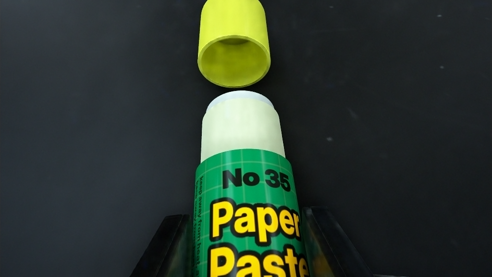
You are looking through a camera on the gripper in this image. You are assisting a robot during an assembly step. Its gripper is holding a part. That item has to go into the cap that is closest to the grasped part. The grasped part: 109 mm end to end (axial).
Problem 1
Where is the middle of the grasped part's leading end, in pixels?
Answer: (240, 113)
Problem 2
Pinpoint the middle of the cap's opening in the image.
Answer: (234, 64)
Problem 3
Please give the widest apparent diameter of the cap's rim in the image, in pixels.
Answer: 66
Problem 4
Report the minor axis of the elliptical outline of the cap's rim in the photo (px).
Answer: 47
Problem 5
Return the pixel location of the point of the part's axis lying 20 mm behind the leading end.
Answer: (243, 161)
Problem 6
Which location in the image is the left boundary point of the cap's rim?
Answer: (201, 65)
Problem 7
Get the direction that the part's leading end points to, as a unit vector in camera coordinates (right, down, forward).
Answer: [-0.06, -0.82, 0.57]
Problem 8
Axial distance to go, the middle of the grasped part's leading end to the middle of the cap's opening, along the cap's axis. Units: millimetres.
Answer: 26.7 mm
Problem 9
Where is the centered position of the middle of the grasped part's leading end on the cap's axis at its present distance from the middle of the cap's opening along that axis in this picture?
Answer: (235, 117)
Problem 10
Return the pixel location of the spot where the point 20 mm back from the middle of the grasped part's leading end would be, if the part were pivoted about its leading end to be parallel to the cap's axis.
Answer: (242, 164)
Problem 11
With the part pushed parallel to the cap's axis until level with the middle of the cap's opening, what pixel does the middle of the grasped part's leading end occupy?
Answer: (238, 59)
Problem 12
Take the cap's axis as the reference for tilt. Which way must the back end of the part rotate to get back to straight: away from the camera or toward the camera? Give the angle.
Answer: Away from the camera, 5°
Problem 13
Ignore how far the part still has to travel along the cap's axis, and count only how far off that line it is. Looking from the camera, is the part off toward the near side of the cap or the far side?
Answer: Near side
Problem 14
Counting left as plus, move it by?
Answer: 1.8 mm
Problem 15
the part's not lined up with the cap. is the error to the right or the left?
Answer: to the right
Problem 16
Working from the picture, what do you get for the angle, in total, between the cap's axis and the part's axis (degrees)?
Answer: 5
